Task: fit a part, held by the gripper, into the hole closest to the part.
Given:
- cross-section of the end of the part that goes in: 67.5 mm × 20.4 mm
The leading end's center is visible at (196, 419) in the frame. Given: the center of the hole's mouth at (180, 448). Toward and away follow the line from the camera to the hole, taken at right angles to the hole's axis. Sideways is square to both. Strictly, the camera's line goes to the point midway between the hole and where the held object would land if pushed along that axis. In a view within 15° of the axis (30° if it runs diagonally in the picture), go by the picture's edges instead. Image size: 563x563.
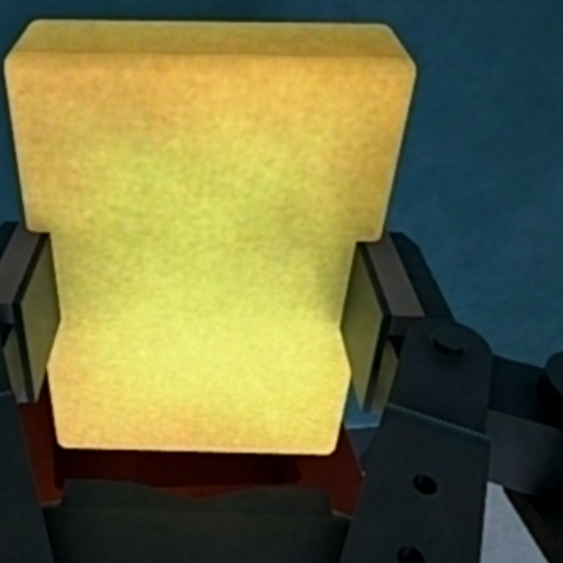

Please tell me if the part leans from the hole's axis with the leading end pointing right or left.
Right
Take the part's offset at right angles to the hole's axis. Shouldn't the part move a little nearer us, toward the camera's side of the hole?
No
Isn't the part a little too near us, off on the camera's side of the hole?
Yes
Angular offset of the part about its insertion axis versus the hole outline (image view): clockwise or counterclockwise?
clockwise
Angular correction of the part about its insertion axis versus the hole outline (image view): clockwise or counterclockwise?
counterclockwise
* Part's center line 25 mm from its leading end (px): (196, 350)
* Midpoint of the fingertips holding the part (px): (201, 245)
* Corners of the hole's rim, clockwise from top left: (52, 412), (281, 413), (303, 482), (54, 491)
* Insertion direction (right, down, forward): [-0.29, 0.74, 0.61]
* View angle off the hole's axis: 34°
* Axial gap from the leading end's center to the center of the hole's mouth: 16.0 mm
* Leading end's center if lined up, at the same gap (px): (197, 416)
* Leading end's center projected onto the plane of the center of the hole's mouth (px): (178, 451)
